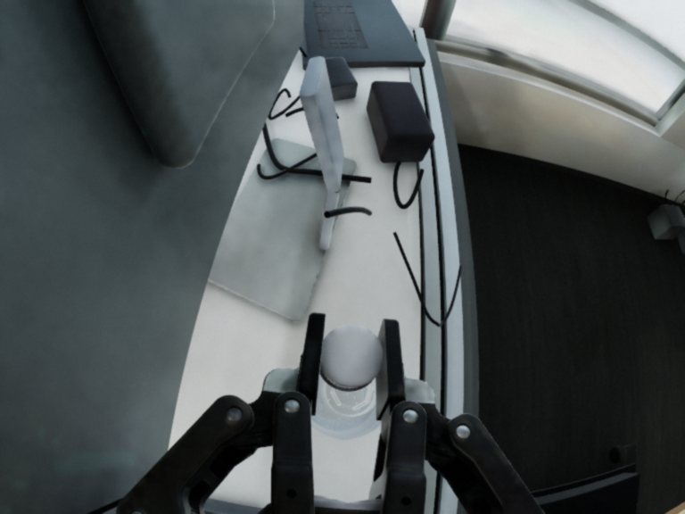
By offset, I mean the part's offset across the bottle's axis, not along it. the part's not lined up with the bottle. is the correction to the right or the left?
to the right
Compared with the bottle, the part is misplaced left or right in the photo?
Left
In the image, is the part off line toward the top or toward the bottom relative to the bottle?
Toward the top
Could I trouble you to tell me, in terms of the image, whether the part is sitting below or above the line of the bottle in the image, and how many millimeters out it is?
Above, 12 mm
